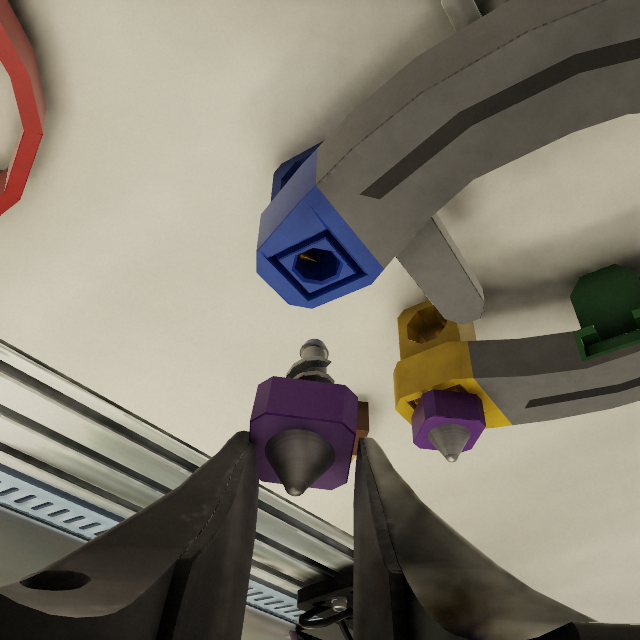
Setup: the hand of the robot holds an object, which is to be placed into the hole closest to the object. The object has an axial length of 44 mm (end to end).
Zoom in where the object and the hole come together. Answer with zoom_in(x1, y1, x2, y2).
zoom_in(230, 190, 520, 480)
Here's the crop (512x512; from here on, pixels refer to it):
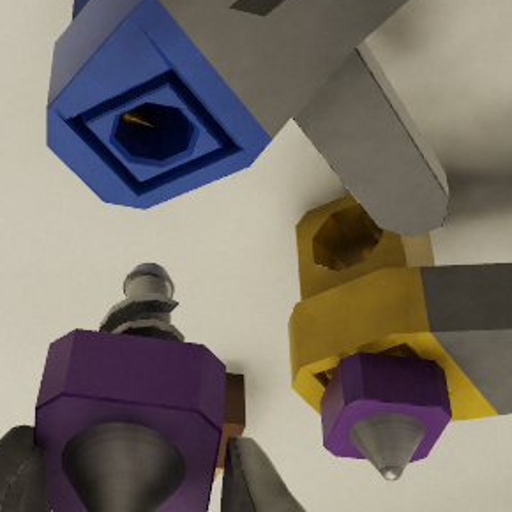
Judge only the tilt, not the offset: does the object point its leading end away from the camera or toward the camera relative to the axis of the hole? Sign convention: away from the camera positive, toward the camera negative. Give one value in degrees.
11
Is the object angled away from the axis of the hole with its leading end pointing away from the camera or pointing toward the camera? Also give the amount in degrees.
Away, 11 degrees
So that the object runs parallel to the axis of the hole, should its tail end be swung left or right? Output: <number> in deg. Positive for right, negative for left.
4
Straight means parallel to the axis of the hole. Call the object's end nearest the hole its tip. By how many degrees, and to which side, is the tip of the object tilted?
4° to the right
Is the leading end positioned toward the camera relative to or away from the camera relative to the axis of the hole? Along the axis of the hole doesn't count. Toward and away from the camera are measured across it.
Toward
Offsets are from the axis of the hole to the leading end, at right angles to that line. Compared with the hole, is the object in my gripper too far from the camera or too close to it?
It's too close to the camera.
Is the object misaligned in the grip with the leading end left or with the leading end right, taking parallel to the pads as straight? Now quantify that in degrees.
Right, 4 degrees
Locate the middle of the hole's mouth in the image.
(154, 135)
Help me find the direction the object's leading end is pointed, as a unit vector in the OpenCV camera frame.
[0.08, -0.61, 0.79]
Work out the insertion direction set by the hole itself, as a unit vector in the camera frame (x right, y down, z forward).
[0.02, -0.75, 0.66]
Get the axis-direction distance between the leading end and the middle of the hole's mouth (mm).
31 mm
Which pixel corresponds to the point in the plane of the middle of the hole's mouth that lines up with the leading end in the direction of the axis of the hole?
(155, 121)
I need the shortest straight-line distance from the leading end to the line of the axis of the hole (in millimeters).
3 mm
